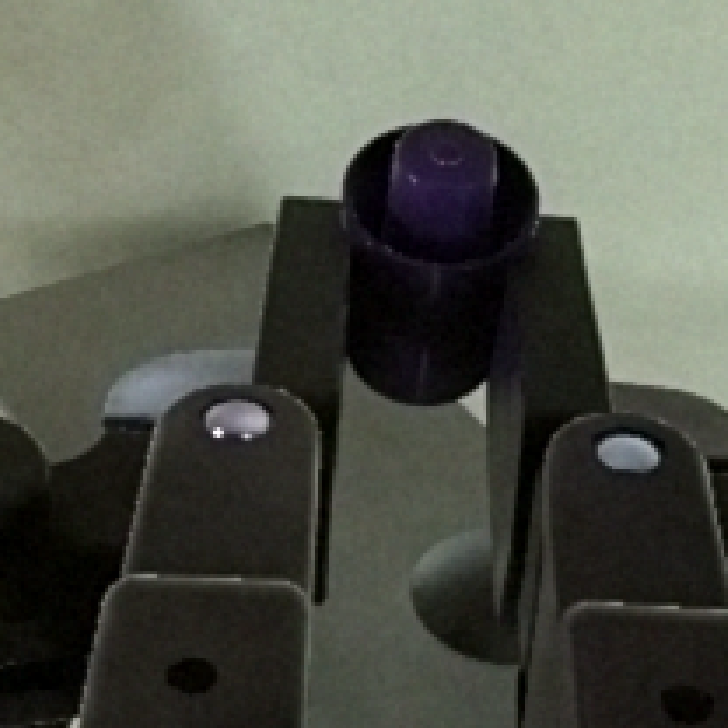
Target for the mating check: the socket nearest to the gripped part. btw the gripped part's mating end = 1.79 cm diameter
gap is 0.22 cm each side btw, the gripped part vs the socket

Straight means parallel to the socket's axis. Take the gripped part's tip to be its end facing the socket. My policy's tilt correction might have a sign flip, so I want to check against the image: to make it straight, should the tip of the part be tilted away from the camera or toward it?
The tip should be tilted toward the camera.
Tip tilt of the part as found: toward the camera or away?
As found, the tip is tilted 17° away from the camera.
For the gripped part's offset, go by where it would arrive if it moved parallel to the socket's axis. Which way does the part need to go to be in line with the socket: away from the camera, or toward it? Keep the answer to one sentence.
It needs to go toward the camera.
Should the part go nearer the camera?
Yes
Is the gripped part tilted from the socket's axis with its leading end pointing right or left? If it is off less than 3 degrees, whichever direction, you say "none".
none
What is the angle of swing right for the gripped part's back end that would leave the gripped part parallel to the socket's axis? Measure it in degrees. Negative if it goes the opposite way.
-1
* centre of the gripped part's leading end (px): (421, 344)
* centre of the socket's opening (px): (505, 594)
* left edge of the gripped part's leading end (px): (344, 332)
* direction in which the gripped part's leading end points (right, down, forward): [-0.13, 0.55, 0.83]
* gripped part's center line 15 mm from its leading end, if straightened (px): (435, 222)
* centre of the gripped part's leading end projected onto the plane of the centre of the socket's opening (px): (397, 557)
